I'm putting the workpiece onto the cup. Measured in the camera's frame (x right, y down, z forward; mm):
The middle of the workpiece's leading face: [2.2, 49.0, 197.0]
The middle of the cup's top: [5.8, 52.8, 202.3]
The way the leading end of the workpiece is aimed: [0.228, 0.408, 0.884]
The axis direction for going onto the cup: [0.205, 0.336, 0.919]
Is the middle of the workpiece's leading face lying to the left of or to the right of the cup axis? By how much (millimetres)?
Left, 2 mm
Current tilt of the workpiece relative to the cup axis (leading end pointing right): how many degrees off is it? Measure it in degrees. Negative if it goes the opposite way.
+1
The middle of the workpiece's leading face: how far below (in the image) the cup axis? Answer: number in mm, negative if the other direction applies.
-2
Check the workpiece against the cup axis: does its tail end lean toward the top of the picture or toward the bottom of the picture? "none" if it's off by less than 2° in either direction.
Up
